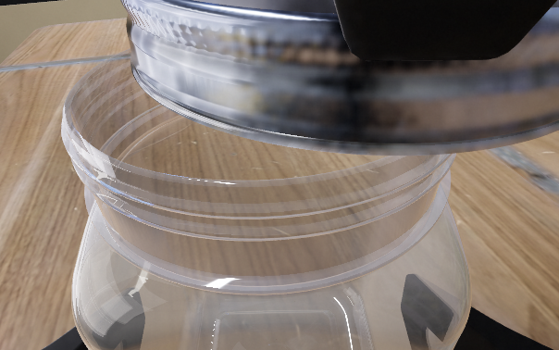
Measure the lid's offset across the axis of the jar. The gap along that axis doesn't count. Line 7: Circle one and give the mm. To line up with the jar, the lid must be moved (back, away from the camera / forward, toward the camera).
Forward, toward the camera, 4.5 mm
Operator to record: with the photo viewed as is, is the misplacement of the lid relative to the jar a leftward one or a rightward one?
Rightward
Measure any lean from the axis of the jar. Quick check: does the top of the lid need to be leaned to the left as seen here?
Yes.
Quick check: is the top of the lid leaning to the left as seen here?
No.
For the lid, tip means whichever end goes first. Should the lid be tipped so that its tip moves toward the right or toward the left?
Its tip should move toward the right.
